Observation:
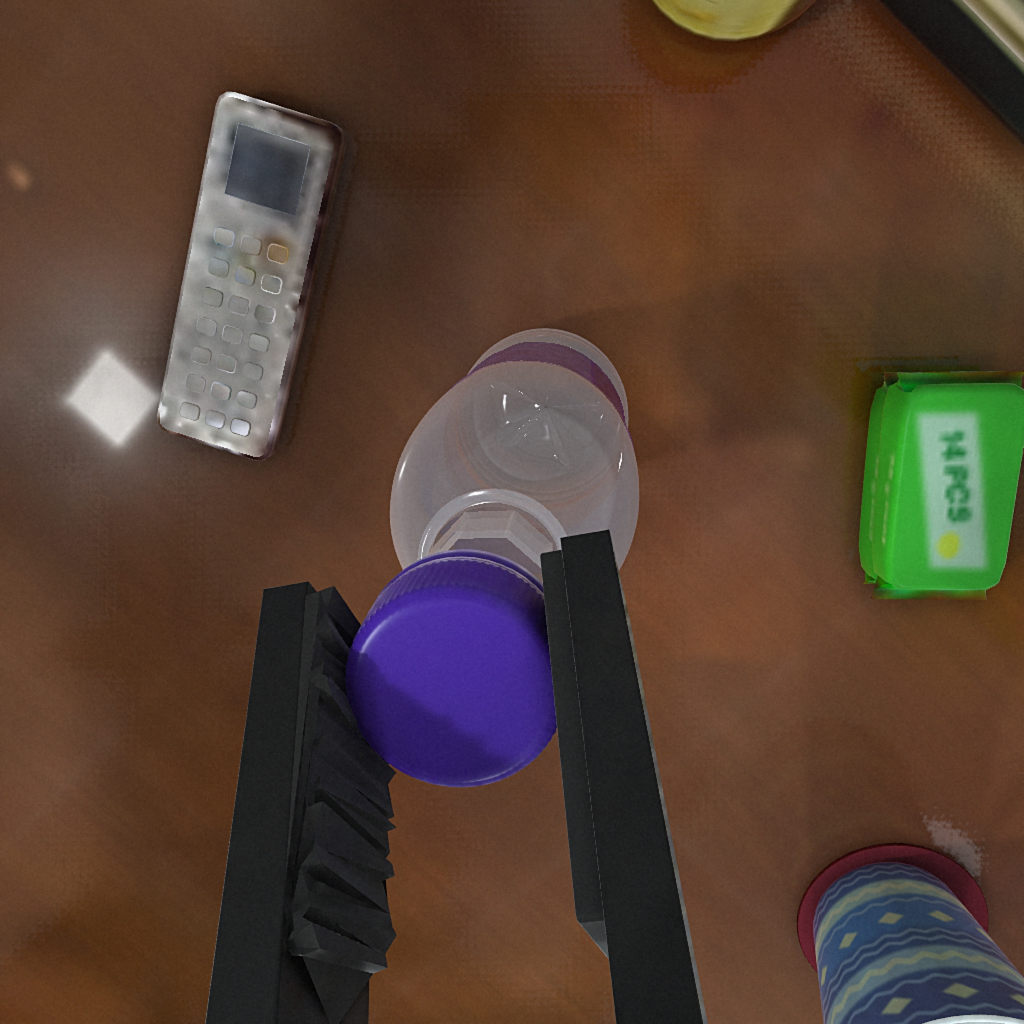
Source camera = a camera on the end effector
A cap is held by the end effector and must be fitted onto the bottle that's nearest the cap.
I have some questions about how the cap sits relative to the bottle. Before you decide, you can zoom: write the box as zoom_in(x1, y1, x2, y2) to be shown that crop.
zoom_in(320, 390, 710, 780)
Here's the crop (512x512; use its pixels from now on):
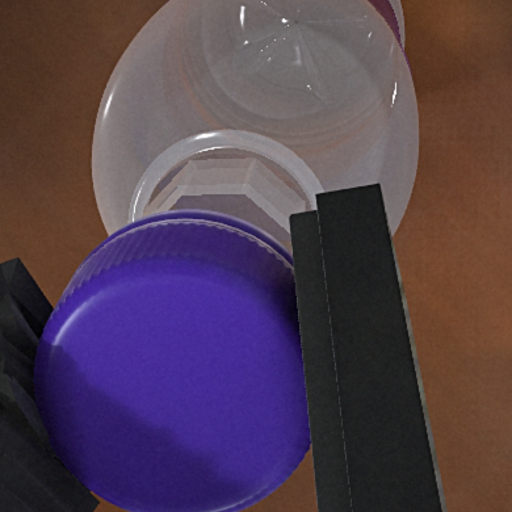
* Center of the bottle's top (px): [217, 266]
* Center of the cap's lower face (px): [194, 331]
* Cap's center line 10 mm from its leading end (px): [183, 370]
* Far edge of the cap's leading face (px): [158, 442]
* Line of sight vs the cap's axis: 25°
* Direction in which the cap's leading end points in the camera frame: [0.07, -0.28, 0.96]
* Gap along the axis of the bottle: 27.5 mm
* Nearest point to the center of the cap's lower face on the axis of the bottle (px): [190, 350]
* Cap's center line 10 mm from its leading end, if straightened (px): [182, 369]
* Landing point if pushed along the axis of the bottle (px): [220, 250]
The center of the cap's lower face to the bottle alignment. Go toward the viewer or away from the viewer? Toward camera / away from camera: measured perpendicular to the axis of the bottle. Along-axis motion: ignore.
Away
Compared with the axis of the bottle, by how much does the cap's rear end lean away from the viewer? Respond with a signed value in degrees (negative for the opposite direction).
1
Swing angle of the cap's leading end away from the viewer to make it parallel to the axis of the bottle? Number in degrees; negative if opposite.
1
